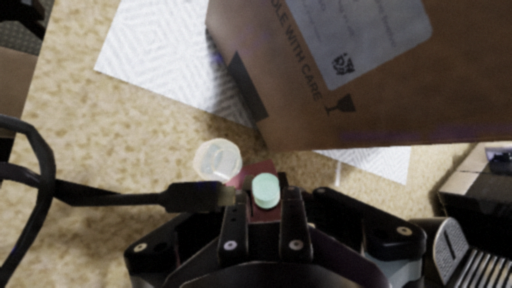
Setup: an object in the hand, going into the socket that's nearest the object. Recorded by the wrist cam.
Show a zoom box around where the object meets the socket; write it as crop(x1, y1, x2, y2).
crop(210, 160, 310, 260)
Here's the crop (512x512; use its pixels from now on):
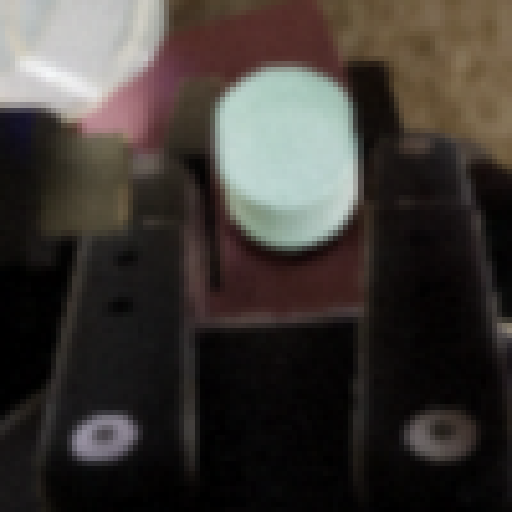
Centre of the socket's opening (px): (286, 191)
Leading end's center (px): (290, 180)
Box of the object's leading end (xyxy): [223, 118, 358, 248]
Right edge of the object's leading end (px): (358, 186)
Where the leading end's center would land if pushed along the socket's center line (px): (289, 192)

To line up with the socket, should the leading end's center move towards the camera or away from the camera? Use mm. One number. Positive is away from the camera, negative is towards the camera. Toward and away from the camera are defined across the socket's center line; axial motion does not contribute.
0.2

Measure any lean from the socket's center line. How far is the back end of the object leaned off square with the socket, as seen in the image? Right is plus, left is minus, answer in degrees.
-6°
